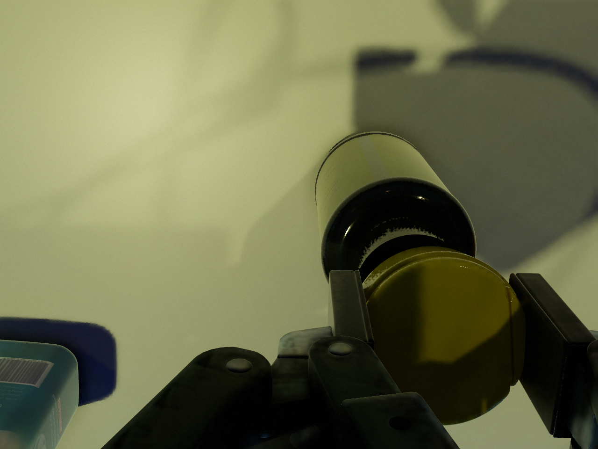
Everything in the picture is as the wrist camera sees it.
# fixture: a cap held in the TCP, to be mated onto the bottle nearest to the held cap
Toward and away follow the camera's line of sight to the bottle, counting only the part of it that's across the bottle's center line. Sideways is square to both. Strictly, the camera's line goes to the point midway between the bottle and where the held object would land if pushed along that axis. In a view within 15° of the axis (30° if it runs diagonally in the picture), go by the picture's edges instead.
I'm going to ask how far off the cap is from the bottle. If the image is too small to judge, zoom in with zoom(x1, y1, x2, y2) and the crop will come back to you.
zoom(260, 139, 570, 449)
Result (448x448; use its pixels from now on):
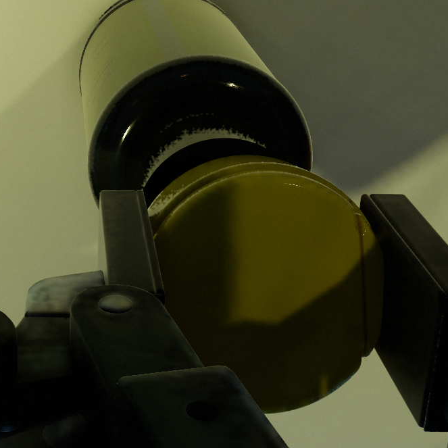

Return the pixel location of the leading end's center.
(244, 268)

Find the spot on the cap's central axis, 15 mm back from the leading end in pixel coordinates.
(263, 293)

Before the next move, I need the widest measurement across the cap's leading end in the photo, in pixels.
231 px

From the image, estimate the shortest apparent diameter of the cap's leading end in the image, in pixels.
222 px

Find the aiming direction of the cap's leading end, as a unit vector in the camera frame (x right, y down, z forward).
[-0.02, -0.11, 0.99]

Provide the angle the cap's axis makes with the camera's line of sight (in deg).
18.8 deg

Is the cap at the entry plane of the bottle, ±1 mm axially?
no

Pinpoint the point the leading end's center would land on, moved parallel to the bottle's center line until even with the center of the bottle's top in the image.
(222, 214)

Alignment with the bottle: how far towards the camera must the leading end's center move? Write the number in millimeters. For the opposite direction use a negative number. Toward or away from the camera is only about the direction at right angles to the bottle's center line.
0

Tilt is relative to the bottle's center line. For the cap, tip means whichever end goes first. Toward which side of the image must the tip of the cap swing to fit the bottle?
Right

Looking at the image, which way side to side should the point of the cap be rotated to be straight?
Right

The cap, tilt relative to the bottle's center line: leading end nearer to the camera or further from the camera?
further
